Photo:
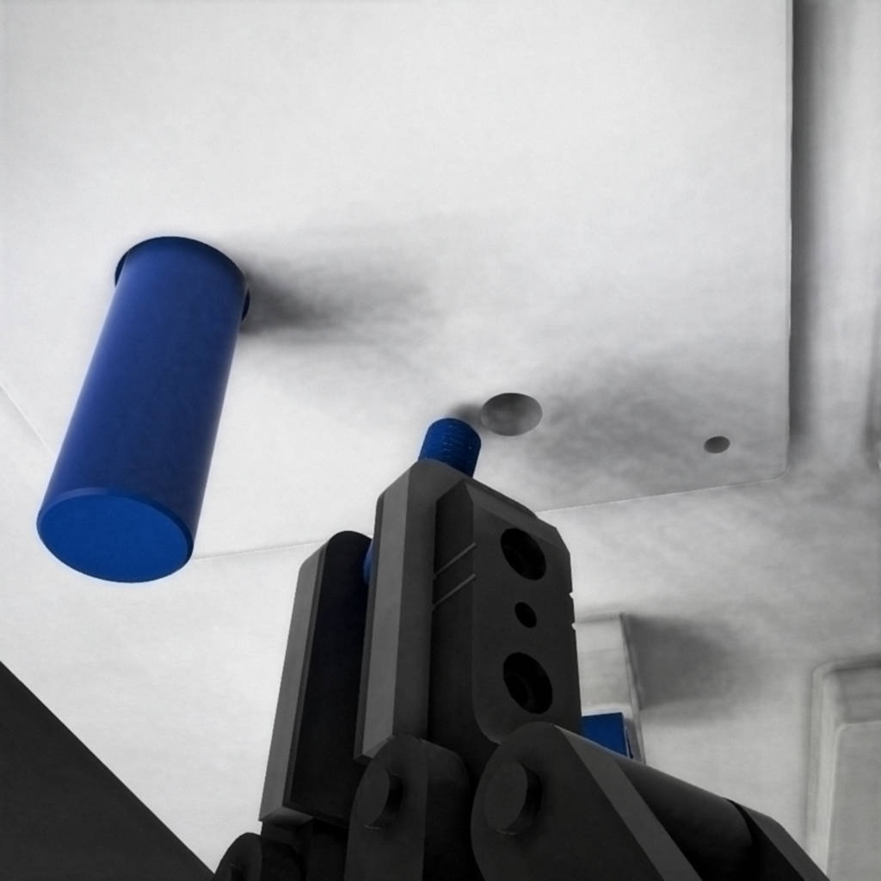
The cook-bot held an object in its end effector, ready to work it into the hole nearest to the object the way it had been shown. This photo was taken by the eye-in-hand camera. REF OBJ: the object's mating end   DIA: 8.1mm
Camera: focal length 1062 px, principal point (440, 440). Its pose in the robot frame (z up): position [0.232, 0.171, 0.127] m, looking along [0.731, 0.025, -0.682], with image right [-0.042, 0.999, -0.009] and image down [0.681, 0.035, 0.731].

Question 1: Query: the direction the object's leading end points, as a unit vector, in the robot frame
[0.12, 0.19, -0.97]
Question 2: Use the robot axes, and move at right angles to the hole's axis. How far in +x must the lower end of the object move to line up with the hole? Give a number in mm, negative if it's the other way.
-0.4
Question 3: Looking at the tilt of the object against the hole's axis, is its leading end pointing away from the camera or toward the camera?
Away
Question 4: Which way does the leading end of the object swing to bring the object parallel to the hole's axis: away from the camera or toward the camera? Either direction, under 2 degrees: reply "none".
Toward
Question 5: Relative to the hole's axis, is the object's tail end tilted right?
No
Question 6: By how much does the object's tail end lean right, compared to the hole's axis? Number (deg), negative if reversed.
-10
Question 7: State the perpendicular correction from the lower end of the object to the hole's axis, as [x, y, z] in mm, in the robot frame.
[-0.4, 8.4, 0.0]
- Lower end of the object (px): (453, 439)
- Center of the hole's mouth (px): (511, 415)
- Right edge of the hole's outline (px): (542, 414)
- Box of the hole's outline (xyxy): [481, 393, 542, 435]
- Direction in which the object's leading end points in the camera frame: [0.19, -0.62, 0.76]
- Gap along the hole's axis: 4.7 mm
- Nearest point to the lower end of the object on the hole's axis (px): (512, 438)
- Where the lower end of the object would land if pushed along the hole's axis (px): (453, 415)
